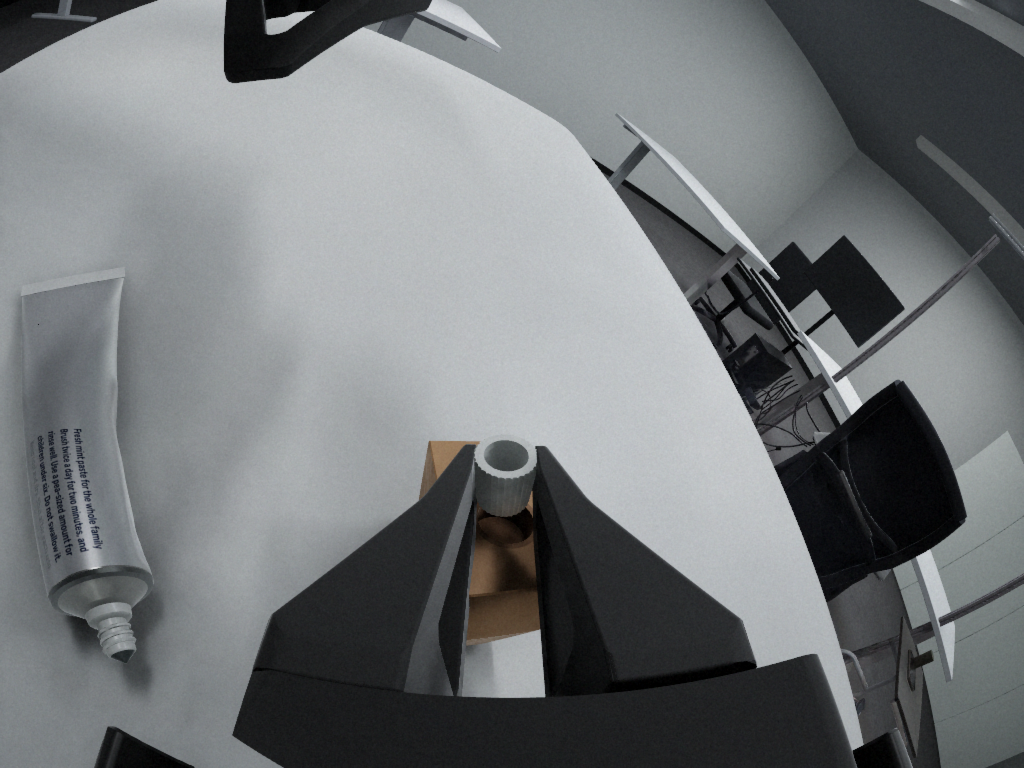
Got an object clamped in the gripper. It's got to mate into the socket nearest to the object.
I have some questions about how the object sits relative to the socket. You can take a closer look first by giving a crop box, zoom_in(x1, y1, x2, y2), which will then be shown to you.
zoom_in(410, 410, 550, 550)
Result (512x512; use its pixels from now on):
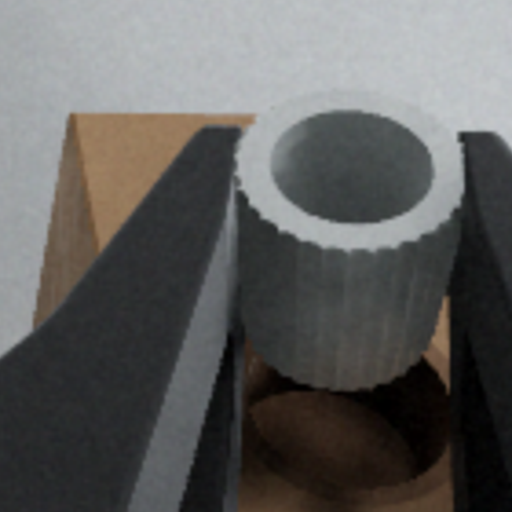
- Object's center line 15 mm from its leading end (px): x=351, y=177
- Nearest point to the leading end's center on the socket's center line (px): x=378, y=332
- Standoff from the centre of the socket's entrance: 8.5 mm
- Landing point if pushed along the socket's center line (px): x=312, y=391
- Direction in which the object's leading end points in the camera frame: [-0.07, 0.82, 0.57]
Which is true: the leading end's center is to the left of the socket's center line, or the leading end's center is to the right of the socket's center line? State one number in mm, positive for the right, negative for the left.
-3.1
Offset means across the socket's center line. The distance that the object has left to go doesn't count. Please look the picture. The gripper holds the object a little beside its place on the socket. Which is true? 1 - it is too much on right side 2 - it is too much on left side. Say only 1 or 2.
2
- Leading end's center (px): x=338, y=321
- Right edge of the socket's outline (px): x=451, y=438
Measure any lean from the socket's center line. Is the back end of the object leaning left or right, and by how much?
Left, 10°
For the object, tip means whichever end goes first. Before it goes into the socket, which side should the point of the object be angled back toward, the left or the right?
It should be angled back toward the left.
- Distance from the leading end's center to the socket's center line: 3.1 mm
